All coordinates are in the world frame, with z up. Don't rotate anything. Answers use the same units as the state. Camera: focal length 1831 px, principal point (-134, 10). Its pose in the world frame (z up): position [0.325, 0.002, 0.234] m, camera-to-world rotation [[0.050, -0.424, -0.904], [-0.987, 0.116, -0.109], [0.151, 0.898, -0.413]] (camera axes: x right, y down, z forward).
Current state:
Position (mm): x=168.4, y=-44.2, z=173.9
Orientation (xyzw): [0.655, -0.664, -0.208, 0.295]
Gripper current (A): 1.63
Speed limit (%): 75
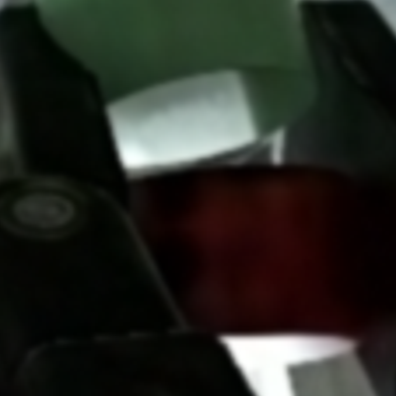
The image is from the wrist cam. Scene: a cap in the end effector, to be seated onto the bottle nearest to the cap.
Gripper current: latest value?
1.63 A
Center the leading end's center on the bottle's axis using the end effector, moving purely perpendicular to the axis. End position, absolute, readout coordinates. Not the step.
x=168.8, y=-44.2, z=173.9
